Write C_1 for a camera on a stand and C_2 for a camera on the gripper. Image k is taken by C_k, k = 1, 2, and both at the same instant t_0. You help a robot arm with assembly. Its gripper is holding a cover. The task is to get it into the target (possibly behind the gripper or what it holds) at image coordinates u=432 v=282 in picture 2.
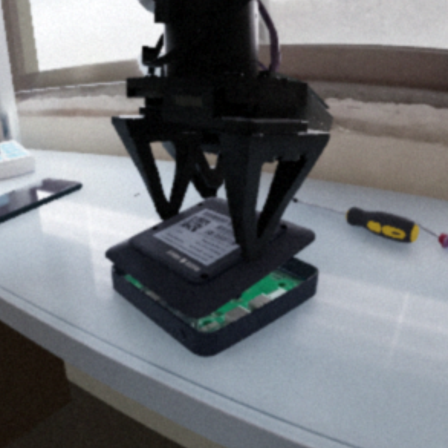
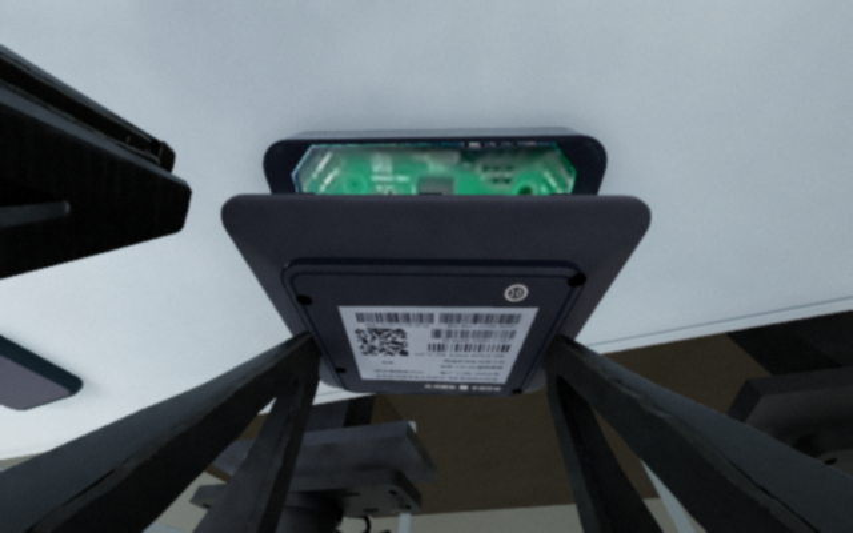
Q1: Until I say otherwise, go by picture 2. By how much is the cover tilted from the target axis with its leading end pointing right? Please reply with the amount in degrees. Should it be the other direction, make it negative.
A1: 0
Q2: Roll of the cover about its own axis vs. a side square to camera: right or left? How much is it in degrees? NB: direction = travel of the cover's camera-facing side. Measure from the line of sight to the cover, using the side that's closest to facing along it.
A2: left, 1 deg
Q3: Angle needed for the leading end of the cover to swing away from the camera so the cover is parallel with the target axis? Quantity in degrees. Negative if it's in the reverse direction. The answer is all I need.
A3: +9
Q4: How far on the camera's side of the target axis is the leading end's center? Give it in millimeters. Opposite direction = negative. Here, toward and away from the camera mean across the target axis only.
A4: -5.2
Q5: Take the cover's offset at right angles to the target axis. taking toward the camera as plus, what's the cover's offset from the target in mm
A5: -5.2 mm
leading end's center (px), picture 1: (207, 249)
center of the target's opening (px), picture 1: (213, 268)
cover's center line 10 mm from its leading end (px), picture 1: (206, 236)
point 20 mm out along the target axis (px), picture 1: (214, 242)
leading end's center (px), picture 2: (431, 320)
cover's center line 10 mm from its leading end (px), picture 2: (430, 343)
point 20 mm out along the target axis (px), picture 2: (431, 317)
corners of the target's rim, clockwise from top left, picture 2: (257, 145), (612, 139), (537, 365), (332, 362)
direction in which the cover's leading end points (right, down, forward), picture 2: [0.03, -0.69, 0.72]
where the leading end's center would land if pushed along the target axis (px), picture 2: (431, 292)
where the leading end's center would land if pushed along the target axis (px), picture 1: (208, 271)
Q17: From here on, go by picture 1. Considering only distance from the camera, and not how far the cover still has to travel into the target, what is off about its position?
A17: It is too close to the camera
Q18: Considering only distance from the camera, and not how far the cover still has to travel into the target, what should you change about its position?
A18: Move it farther from the camera
